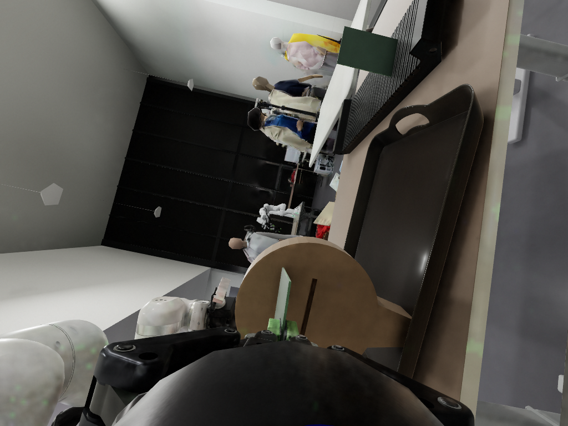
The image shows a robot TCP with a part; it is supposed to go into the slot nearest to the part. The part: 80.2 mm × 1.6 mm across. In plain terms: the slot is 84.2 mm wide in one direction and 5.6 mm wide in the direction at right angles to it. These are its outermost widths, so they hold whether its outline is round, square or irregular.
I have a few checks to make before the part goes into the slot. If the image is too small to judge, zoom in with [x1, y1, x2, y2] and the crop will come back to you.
[180, 210, 360, 390]
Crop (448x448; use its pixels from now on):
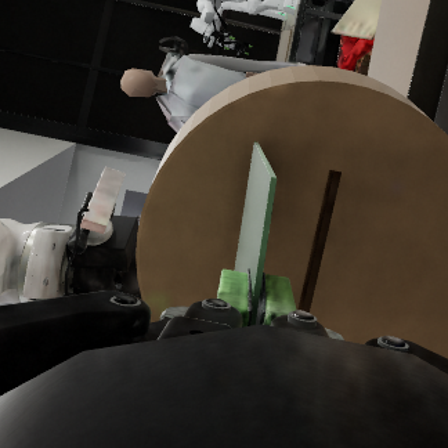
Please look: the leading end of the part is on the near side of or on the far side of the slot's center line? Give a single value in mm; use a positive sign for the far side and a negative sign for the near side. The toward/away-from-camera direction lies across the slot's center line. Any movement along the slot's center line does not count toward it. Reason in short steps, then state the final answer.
Leading end at (241, 234), slot at (315, 257)
Gap along the axis ≈ 12.2 mm
Pushed straight in, it lands at (242, 221)
Its miss has a component of 43.5 px to the near side
Scale that way ≈ 2.09 px/mm
Offset = 43.5 / 2.09 = 20.8 mm
So: -20.8
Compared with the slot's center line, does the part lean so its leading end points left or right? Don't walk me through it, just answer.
left
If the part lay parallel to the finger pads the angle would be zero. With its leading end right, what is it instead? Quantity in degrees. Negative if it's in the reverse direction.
-2
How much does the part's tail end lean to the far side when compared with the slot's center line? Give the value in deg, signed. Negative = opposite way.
-14
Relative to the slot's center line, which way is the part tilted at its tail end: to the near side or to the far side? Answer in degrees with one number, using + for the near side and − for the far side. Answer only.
14
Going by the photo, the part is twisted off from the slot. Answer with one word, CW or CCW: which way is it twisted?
CCW
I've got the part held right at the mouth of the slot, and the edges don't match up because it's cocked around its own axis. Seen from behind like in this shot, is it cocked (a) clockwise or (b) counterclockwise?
b
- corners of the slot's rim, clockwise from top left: (329, 169), (341, 172), (302, 343), (290, 341)
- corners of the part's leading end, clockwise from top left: (254, 141), (257, 142), (228, 331), (224, 331)
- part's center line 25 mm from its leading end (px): (242, 248)
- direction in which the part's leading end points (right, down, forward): [-0.04, 0.15, 0.99]
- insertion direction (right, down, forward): [-0.01, -0.09, 1.00]
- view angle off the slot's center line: 29 deg
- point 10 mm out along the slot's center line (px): (318, 269)
